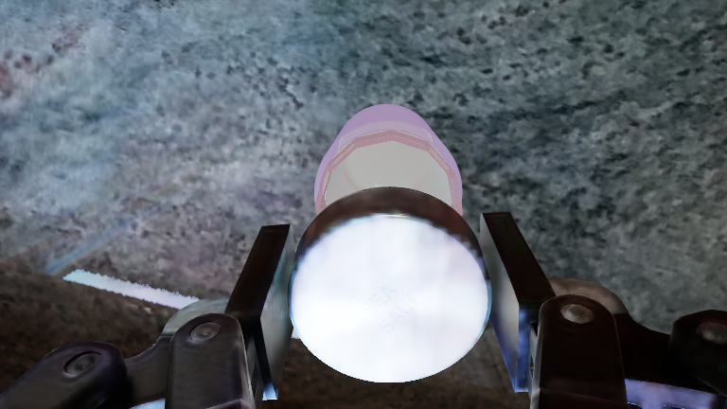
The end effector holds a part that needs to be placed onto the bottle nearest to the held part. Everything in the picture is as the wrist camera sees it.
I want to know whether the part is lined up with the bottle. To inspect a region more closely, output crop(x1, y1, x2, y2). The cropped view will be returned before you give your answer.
crop(230, 59, 580, 409)
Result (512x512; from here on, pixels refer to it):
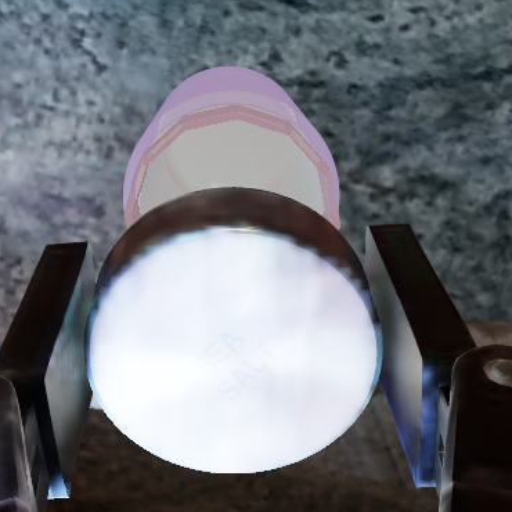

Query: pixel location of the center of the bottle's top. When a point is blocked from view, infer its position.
(231,220)

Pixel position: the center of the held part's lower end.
(231,311)

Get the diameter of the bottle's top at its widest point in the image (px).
214

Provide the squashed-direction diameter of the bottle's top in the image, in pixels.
204

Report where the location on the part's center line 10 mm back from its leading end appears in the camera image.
(231,346)

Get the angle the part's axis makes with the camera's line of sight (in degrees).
32

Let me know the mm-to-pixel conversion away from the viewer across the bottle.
5.4

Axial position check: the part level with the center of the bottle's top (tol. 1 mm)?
no

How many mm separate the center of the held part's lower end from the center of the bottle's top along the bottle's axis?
15 mm

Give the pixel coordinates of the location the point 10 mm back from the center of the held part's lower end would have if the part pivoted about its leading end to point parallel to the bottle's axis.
(231,336)

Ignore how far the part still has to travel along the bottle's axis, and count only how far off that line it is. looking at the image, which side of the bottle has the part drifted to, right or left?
left

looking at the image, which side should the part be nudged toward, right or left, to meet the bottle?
right

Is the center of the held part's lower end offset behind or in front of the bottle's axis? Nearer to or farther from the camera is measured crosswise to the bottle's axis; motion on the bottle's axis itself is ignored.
behind

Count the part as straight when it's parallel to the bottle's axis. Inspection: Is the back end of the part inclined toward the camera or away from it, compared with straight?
The back end is inclined 10° away from the camera.
